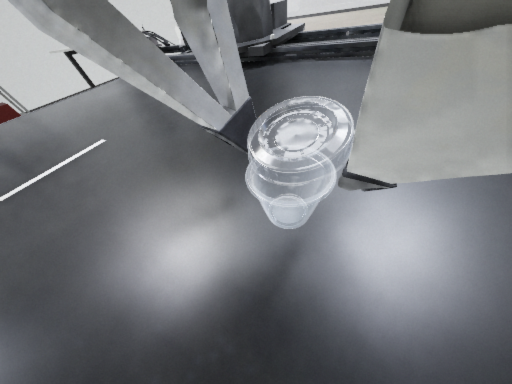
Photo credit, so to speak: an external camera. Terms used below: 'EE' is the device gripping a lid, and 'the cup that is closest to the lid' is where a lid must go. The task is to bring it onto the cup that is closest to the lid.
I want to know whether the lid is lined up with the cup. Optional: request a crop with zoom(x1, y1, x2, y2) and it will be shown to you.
zoom(190, 80, 380, 270)
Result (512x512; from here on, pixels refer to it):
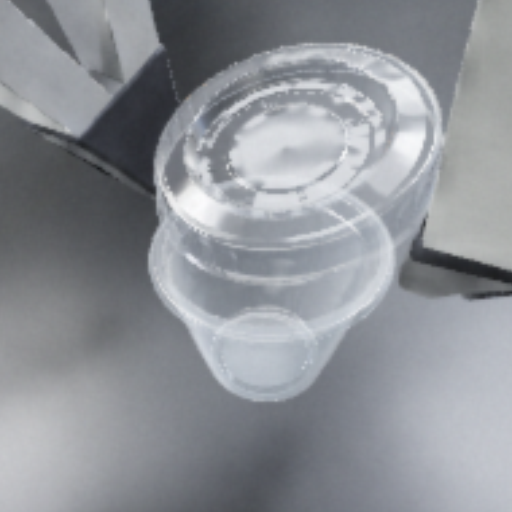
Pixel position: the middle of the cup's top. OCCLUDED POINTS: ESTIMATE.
[266, 242]
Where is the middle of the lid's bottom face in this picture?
[287, 166]
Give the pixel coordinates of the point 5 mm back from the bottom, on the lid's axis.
[284, 143]
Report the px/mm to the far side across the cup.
3.7
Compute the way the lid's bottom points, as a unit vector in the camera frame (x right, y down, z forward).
[0.29, 0.46, 0.84]
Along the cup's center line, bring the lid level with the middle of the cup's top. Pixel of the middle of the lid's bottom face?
[284, 219]
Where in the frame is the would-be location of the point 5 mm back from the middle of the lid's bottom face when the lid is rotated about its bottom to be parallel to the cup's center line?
[289, 138]
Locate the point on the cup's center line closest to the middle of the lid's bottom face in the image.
[267, 189]
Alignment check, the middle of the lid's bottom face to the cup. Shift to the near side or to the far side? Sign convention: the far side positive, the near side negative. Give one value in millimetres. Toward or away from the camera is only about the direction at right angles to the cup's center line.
-6.4
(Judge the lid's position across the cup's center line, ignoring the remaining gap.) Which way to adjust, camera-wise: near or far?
Near.
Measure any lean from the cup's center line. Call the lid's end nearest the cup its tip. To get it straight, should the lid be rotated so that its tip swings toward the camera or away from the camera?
Toward the camera
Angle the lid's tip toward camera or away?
toward
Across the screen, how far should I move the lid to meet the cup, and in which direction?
3.1 mm to the left
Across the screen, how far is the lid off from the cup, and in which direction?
3.1 mm to the right
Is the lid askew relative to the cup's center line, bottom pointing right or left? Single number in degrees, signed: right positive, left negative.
8
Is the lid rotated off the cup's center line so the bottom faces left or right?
right
